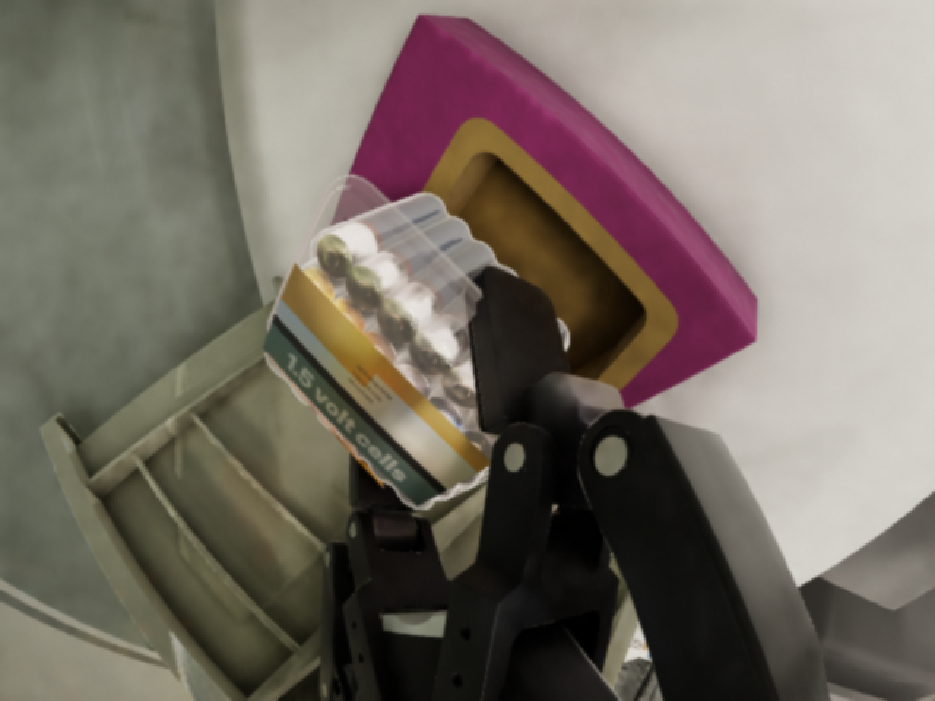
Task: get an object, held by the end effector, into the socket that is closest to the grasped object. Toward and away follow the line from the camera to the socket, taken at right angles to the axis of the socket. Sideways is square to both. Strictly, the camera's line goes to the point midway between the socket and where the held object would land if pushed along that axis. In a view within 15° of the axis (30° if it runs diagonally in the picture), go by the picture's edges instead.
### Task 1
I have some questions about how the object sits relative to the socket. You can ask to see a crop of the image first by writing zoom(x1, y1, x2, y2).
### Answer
zoom(280, 0, 810, 530)
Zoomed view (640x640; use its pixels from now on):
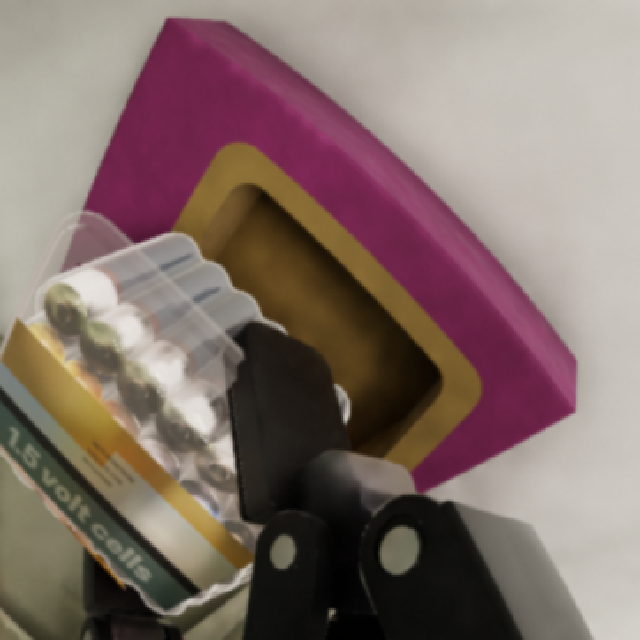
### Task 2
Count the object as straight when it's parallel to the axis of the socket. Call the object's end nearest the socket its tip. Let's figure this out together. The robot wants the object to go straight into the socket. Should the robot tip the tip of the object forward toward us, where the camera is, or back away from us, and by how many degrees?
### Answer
Forward toward us, 11 degrees.
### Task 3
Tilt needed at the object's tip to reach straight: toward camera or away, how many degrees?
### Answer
Toward, 11°
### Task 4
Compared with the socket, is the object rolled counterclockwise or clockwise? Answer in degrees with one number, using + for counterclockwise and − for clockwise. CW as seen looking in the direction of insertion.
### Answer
-1
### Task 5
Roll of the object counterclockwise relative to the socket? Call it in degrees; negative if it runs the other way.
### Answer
-1
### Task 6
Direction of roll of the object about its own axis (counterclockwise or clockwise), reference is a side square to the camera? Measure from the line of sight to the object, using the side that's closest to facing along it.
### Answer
counterclockwise
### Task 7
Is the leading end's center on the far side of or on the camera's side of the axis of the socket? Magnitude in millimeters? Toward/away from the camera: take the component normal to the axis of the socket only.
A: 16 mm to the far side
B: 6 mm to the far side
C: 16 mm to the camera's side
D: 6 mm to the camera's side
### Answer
A
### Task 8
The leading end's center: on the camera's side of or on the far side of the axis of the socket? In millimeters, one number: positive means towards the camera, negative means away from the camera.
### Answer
-16
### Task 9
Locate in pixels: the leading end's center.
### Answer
x=210, y=386
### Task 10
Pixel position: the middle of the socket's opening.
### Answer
x=285, y=357
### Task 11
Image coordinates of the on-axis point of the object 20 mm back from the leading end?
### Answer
x=170, y=424
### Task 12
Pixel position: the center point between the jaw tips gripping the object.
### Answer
x=184, y=408
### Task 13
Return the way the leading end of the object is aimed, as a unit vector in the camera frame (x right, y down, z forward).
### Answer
[0.43, -0.48, 0.76]
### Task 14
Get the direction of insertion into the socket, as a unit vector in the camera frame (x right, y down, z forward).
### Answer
[0.55, -0.54, 0.63]
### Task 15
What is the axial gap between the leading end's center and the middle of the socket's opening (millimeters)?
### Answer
11
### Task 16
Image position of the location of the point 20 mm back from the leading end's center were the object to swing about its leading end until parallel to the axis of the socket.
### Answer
x=160, y=429
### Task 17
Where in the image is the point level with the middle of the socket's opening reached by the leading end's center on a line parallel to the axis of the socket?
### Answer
x=233, y=367
